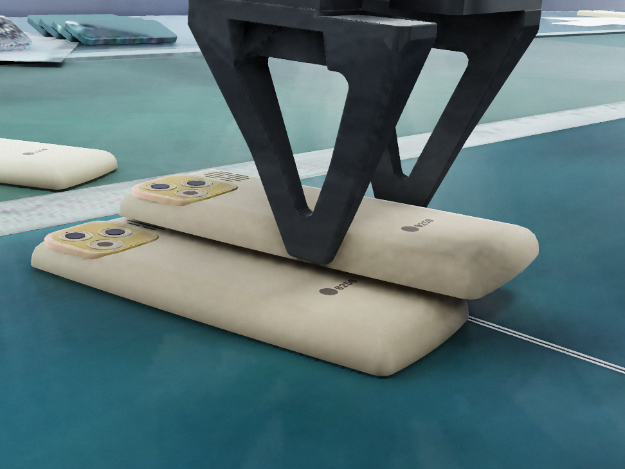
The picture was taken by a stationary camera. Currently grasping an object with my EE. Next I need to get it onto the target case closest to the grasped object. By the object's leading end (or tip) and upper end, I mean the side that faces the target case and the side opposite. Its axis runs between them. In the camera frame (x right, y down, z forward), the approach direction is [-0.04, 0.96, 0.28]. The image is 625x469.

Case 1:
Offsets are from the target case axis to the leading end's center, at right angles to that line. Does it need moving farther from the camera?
No.
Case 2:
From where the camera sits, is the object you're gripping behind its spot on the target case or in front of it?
Behind
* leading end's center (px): [317, 232]
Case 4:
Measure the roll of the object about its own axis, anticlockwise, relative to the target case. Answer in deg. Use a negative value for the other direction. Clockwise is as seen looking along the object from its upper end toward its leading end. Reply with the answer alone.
-1
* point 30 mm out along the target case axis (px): [238, 164]
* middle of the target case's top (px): [235, 260]
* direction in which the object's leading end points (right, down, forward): [-0.03, 0.96, 0.28]
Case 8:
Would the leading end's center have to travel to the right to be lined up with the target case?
no
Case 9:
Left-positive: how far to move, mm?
25.7 mm
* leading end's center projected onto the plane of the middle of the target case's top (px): [317, 242]
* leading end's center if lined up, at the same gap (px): [235, 249]
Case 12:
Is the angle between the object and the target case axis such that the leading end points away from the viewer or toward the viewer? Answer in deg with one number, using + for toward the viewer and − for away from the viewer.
0
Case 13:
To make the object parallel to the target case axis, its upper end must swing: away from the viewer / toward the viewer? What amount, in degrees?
0 deg
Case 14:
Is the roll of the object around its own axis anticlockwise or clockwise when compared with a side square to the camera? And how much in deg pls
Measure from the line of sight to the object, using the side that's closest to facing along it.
31 deg clockwise
